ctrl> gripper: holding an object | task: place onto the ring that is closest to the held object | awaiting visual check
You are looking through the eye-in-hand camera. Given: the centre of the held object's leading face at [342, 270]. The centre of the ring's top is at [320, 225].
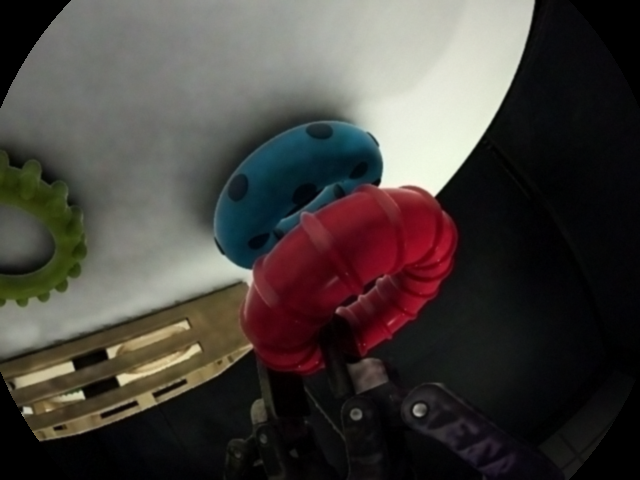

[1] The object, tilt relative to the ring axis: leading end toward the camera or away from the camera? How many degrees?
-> away, 25 deg
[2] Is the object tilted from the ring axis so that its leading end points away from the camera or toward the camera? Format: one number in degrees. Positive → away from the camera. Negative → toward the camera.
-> 25
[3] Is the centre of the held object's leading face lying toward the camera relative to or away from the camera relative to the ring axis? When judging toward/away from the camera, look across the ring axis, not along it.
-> toward
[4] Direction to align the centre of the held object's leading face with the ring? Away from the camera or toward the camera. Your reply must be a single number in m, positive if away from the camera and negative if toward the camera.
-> 0.008
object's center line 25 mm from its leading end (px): [373, 314]
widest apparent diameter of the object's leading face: 180 px
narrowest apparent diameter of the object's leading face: 104 px
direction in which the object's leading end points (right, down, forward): [-0.44, -0.61, 0.66]
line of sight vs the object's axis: 58 deg
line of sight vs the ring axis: 71 deg
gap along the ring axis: 0.026 m
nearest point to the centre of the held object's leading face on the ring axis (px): [350, 266]
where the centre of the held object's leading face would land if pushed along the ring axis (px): [310, 226]
